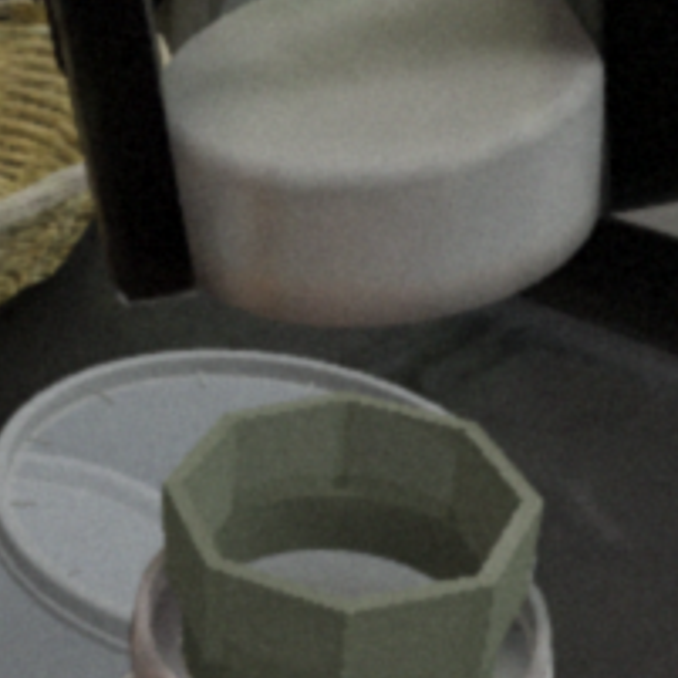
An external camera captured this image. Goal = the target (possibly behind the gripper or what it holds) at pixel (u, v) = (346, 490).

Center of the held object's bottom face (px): (374, 206)
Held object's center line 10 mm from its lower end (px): (369, 101)
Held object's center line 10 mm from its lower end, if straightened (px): (383, 95)
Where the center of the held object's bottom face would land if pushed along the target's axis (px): (363, 357)
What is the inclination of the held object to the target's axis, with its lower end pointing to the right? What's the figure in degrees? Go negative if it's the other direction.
6
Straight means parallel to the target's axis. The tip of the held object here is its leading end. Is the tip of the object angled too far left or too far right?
Too far right
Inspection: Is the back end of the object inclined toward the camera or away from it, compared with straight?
The back end is inclined 6° toward the camera.
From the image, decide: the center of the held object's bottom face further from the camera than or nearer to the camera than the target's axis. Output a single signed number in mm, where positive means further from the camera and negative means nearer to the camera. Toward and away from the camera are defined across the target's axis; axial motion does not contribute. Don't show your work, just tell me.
20
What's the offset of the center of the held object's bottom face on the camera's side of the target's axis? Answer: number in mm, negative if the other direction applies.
-20
